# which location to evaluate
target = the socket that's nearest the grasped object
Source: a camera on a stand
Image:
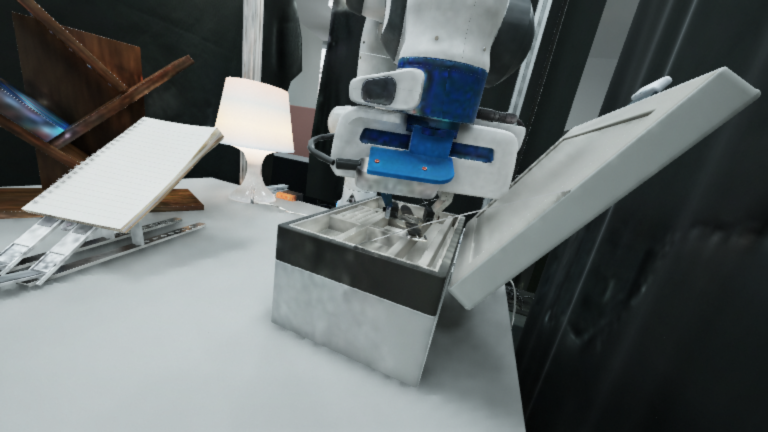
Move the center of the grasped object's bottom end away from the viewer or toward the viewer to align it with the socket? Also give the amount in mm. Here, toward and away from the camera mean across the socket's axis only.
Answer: Can't tell exactly from this view: somewhere between 10.0 mm toward and 10.0 mm away. A closer look or another angle would help.
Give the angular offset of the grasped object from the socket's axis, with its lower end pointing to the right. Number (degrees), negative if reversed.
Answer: +1
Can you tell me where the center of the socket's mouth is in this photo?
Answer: [396, 222]
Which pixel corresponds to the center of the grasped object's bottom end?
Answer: [408, 224]
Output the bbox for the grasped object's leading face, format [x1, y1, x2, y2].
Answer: [395, 220, 422, 229]
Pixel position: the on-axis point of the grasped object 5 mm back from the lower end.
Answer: [409, 220]
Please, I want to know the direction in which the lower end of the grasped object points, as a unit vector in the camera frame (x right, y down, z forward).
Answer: [-0.16, 0.95, 0.27]
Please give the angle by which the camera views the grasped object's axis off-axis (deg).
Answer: 73
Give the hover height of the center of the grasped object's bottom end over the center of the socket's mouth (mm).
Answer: 2.9
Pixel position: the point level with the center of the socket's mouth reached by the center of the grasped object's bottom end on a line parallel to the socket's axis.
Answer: [408, 226]
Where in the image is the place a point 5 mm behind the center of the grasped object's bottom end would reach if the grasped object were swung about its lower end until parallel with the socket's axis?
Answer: [409, 220]
